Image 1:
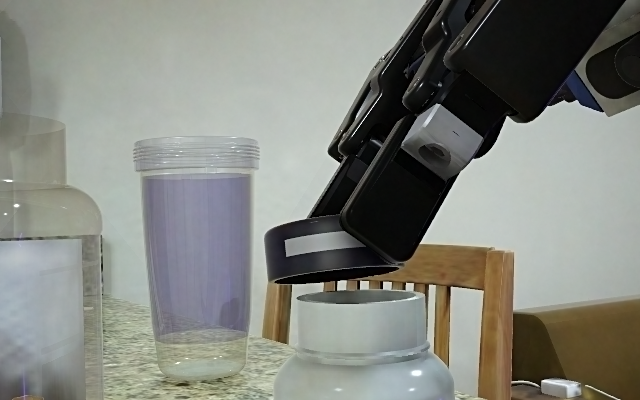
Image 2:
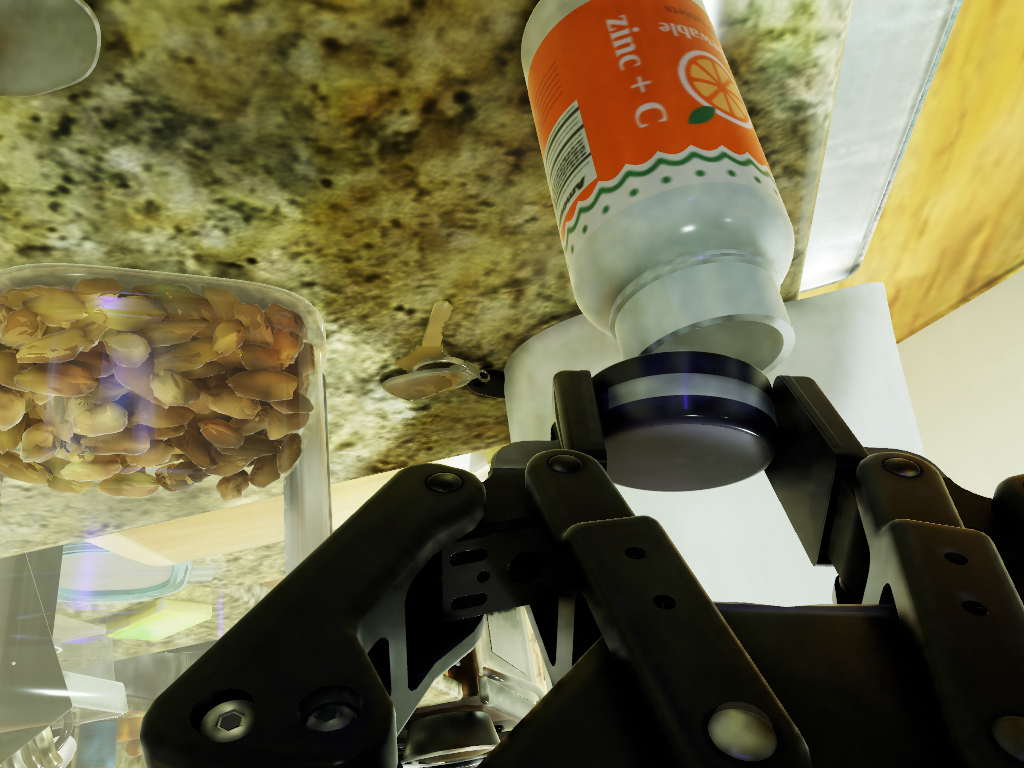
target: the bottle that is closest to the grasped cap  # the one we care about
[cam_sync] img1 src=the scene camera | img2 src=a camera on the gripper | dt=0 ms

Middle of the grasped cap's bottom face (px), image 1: (336, 275)

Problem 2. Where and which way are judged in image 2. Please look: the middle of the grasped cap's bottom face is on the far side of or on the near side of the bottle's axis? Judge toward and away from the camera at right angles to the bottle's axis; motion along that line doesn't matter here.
Far side
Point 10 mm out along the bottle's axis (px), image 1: (359, 260)
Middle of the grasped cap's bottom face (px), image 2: (674, 396)
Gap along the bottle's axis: 5.3 mm
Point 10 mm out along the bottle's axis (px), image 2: (723, 402)
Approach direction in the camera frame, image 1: [0.03, 1.00, -0.02]
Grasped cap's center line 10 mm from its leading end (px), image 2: (676, 439)
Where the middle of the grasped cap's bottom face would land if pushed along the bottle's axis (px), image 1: (337, 294)
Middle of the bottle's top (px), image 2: (710, 361)
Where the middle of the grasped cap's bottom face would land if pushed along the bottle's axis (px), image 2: (668, 375)
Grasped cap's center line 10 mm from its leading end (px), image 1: (333, 241)

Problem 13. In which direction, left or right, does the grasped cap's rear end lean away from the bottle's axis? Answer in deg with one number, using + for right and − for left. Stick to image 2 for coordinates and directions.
-11
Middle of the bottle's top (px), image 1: (360, 296)
